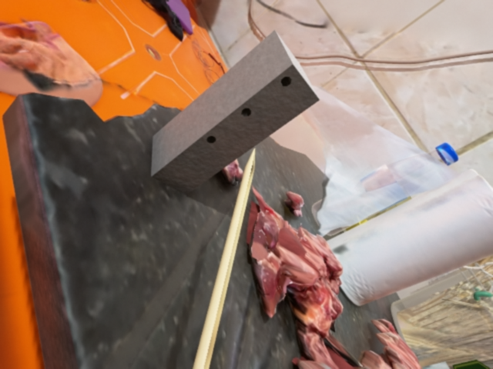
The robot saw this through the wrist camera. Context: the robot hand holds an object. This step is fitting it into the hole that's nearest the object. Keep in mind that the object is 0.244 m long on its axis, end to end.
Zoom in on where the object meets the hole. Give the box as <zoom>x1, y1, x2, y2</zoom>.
<zoom>210, 80, 330, 200</zoom>
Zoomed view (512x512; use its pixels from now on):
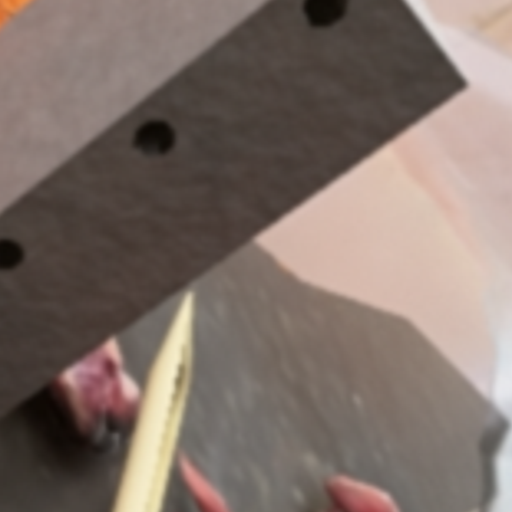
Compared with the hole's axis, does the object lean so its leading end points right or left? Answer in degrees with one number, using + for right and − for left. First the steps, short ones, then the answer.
Leading end at (190, 294)
30 mm back along its center line: (148, 465)
If it were straight, that would be at (239, 475)
The difference has a component of 84.7 px left
At about 9.07 px/mm, that's 84.7 / 9.07 = 9.3 mm
Its rear end leans asin(9.3 / 30) = 18° that way, so its leading end points right
Answer: 18
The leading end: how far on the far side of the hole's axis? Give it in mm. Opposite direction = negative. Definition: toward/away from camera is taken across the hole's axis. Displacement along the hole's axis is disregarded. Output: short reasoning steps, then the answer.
Leading end at (190, 294), hole at (154, 138)
Gap along the axis ≈ 28.9 mm
Pushed straight in, it lands at (152, 155)
Its miss has a component of 15.8 px away from the camera
Scale that way ≈ 5.83 px/mm
Offset = 15.8 / 5.83 = 2.7 mm
Answer: 2.7
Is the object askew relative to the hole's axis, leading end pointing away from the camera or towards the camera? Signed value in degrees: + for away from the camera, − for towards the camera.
8
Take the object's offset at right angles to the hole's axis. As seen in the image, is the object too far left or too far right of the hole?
Too far left
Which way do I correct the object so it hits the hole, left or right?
right
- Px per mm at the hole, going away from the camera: 5.9
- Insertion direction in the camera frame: [-0.16, -0.75, 0.64]
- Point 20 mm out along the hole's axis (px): (180, 231)
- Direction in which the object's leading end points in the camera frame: [0.17, -0.71, 0.68]
